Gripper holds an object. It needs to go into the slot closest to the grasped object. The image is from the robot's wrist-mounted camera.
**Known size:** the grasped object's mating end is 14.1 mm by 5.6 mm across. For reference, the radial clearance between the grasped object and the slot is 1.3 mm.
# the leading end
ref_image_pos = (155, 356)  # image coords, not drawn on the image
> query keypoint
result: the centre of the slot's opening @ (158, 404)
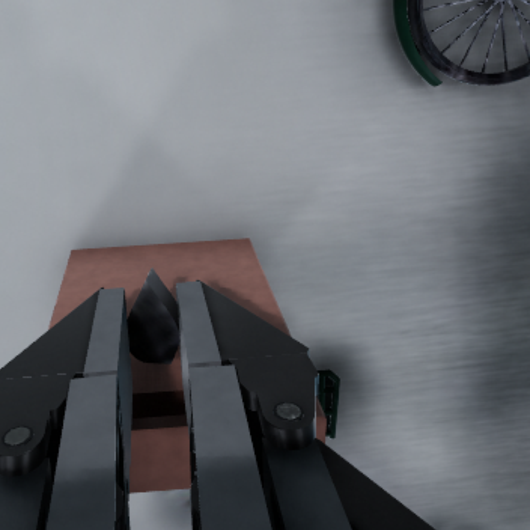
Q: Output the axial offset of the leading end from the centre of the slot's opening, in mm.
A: 6.6 mm

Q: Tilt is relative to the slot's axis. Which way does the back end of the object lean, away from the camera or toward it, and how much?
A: Toward the camera, 5.2 degrees.

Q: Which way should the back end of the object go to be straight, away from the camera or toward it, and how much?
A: Away from the camera, 5.2 degrees.

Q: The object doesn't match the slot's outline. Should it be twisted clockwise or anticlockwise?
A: anticlockwise

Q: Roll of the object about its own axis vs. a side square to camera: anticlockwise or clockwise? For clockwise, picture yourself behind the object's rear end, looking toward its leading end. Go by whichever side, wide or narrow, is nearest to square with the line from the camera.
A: clockwise

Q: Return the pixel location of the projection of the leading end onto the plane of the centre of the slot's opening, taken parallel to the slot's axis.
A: (157, 378)

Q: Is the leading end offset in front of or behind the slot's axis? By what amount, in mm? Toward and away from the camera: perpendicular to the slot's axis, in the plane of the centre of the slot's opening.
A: behind, 9.2 mm

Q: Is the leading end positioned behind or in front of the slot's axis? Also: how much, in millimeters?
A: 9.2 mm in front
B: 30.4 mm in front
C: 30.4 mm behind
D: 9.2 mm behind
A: D

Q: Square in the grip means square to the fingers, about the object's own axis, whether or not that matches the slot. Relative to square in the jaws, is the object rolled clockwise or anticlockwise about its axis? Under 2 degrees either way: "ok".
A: clockwise

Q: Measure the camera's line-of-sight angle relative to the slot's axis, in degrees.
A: 48.2 degrees

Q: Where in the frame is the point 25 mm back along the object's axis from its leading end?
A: (151, 274)
